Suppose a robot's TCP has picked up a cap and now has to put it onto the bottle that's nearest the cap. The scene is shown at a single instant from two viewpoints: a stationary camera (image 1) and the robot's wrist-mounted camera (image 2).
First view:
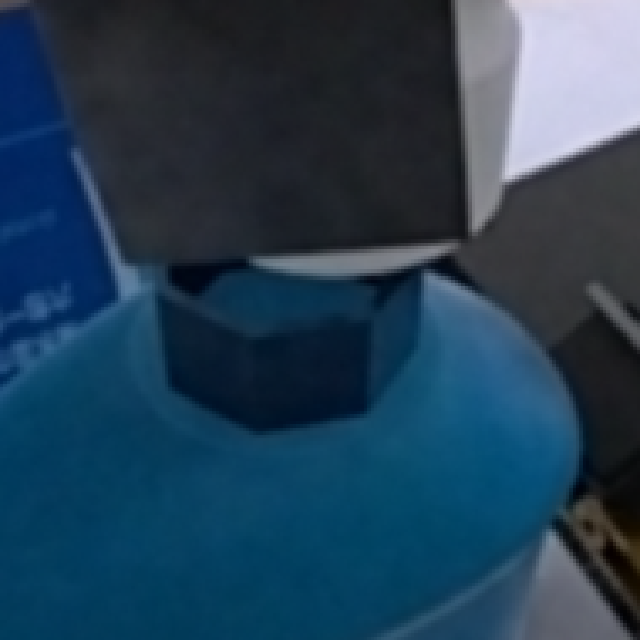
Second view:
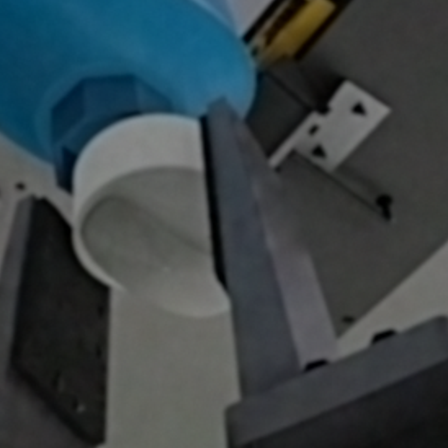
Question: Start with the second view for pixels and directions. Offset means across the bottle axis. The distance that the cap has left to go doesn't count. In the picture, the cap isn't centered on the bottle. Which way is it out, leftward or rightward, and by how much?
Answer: Rightward, 7 mm
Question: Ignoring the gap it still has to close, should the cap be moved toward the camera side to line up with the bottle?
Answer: Yes
